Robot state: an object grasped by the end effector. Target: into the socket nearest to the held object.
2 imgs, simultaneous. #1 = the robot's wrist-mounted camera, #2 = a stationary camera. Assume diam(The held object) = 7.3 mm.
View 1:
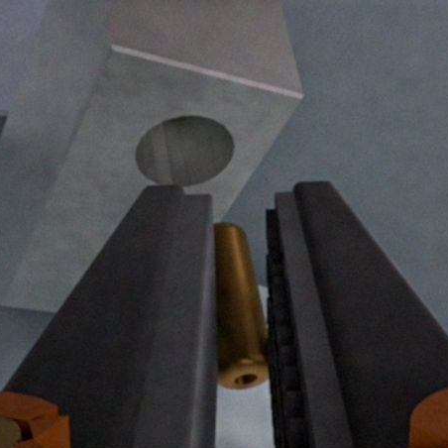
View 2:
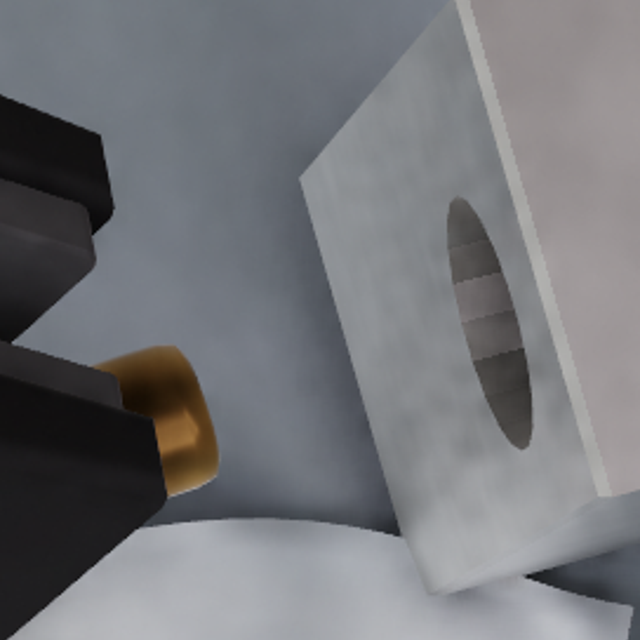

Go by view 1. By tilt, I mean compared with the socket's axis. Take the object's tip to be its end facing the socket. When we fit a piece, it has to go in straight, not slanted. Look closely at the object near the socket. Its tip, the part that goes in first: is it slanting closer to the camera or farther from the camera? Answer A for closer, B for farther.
A

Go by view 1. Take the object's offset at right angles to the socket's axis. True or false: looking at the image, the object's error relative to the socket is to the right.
True

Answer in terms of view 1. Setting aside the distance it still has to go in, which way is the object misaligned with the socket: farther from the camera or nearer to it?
Nearer

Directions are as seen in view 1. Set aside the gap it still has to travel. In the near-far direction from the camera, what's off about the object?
It's too near the camera.

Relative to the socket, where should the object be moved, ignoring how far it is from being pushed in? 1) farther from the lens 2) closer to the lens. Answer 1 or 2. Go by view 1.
1
